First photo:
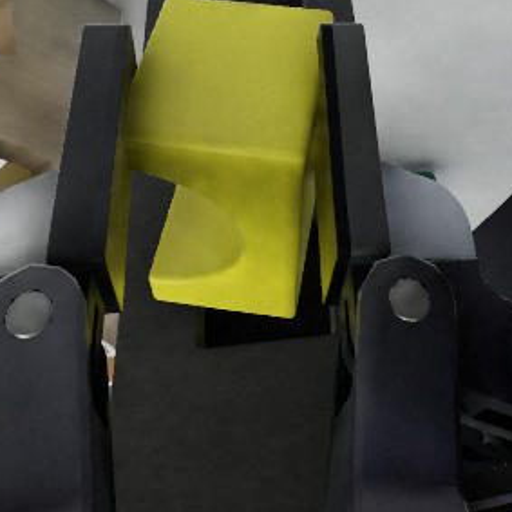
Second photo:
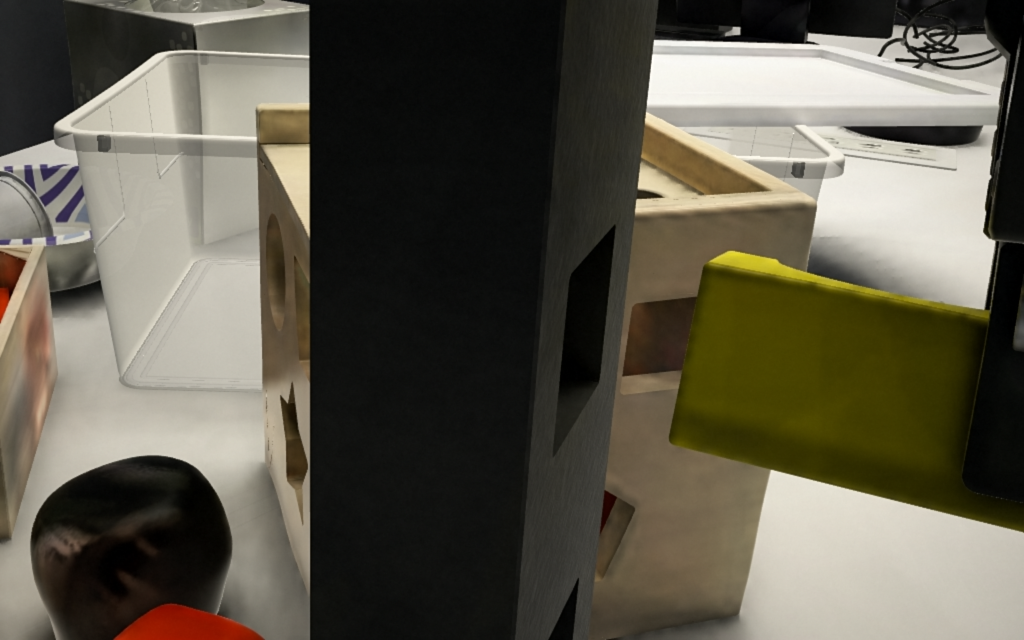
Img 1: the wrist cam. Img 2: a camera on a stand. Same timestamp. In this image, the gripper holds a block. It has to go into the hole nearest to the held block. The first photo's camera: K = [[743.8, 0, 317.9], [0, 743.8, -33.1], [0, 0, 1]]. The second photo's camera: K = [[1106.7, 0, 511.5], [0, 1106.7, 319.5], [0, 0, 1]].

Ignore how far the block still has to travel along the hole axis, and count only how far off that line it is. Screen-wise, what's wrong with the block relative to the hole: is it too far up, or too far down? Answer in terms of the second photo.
It's too far up on the screen.
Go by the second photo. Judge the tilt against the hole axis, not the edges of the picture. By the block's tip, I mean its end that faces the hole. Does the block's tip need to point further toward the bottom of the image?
Yes
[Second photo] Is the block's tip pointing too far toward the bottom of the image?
No
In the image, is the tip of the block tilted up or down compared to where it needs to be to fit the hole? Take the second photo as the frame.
up
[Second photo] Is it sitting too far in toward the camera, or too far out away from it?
Too far out away from it
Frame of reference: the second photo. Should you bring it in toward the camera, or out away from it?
In toward the camera
